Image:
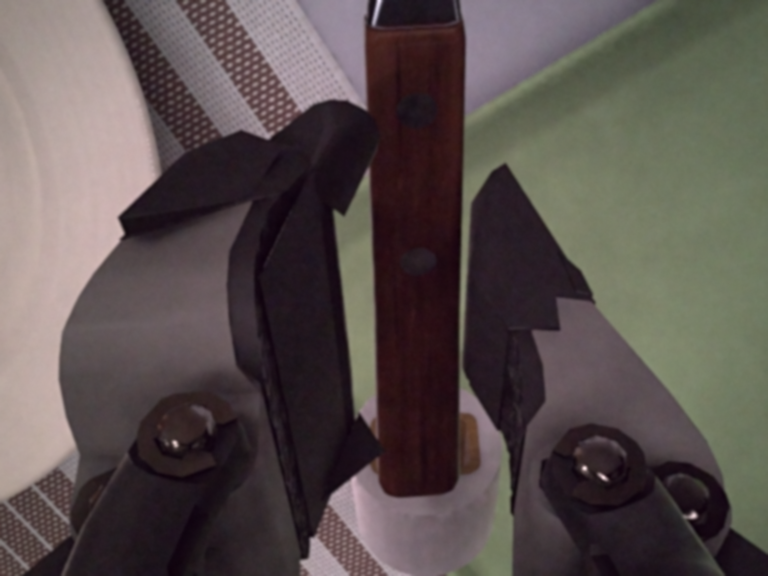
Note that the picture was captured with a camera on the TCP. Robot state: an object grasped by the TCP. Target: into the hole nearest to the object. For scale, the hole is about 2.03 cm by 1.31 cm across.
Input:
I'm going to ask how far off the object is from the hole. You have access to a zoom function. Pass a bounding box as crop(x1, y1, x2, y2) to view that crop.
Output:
crop(190, 236, 530, 576)
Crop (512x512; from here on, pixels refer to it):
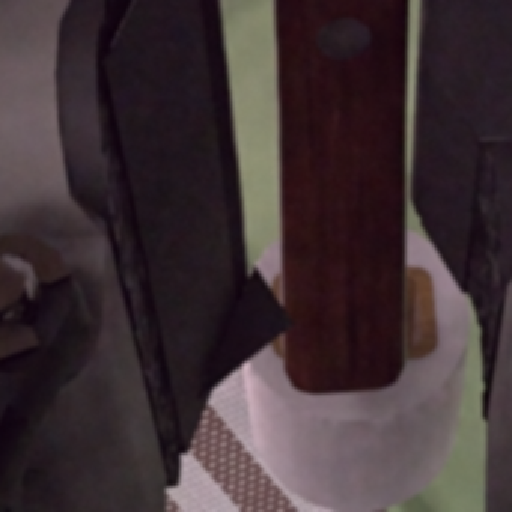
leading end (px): (343, 370)
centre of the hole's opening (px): (353, 313)
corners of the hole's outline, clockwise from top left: (286, 278), (416, 274), (422, 349), (287, 354)
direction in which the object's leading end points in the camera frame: [0.03, 0.74, 0.67]
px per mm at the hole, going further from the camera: 5.8
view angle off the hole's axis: 30°
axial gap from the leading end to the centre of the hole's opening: 16.5 mm
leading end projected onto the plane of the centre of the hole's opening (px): (344, 424)
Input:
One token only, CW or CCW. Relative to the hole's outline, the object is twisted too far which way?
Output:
CCW
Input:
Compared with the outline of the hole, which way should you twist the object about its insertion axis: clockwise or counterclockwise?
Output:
Twist it clockwise.
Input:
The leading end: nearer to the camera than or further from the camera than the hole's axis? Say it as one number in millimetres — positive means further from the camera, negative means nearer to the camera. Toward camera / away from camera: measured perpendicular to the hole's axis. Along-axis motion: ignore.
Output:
-18.1
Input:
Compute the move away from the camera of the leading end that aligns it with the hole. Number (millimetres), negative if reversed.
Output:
18.1
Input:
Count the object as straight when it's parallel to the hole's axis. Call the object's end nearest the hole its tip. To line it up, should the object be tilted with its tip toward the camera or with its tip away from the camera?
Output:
Tilt it 8° with its tip away from the camera.
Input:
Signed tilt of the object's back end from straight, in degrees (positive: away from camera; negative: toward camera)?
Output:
+8°
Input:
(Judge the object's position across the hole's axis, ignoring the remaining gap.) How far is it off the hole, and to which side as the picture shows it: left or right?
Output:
1.6 mm to the left
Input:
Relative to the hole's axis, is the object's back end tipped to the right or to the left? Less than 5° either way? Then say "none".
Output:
none
